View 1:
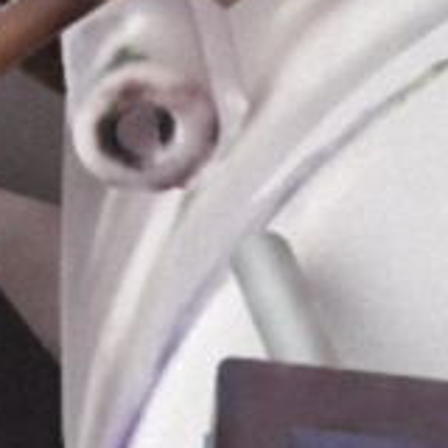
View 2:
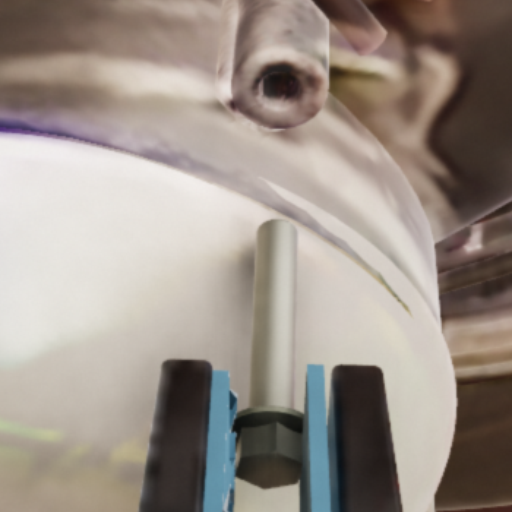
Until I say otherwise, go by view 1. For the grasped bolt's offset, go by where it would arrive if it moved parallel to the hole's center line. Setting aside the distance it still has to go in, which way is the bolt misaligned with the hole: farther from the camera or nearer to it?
Farther

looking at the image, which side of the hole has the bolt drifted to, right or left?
right

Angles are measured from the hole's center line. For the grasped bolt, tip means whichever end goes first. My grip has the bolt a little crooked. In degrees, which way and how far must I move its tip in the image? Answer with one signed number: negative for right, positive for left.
-7°

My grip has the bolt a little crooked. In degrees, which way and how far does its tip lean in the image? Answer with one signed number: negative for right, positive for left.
7°

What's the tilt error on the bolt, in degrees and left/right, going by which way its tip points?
7° left
